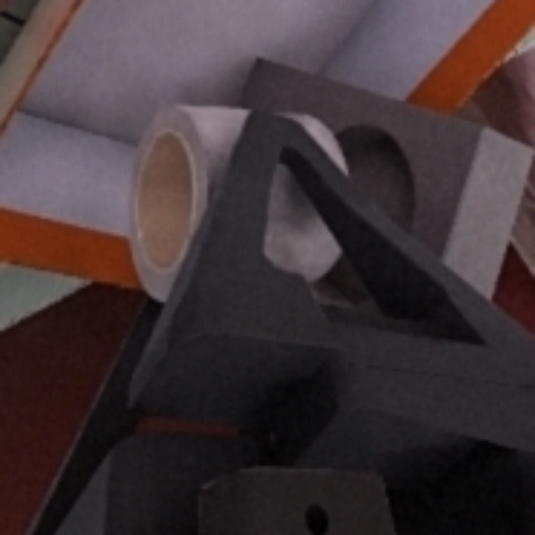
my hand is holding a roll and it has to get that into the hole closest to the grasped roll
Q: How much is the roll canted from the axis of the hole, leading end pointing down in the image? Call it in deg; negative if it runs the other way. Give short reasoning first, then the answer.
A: Leading end at (299, 194)
30 mm back along its center line: (208, 197)
If it were straight, that would be at (213, 167)
The difference has a component of 29.6 px down in the image
At about 4.04 px/mm, that's 29.6 / 4.04 = 7.3 mm
Its tail end leans asin(7.3 / 30) = 14° that way, so its leading end points up in the image
So: -14

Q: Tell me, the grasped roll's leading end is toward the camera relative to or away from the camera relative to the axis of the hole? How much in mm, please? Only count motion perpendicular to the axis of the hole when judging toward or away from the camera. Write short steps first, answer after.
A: Leading end at (299, 194), hole at (348, 209)
Gap along the axis ≈ 16.8 mm
Pushed straight in, it lands at (341, 207)
Its miss has a component of 7.3 px away from the camera
Scale that way ≈ 2.24 px/mm
Offset = 7.3 / 2.24 = 3.3 mm
So: Away, 3.3 mm
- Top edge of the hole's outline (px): (368, 124)
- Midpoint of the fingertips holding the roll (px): (236, 178)
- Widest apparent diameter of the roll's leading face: 168 px
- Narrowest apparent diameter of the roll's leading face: 96 px
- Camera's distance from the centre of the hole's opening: 18.8 cm
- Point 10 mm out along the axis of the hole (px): (323, 201)
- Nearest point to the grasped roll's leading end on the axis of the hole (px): (306, 195)
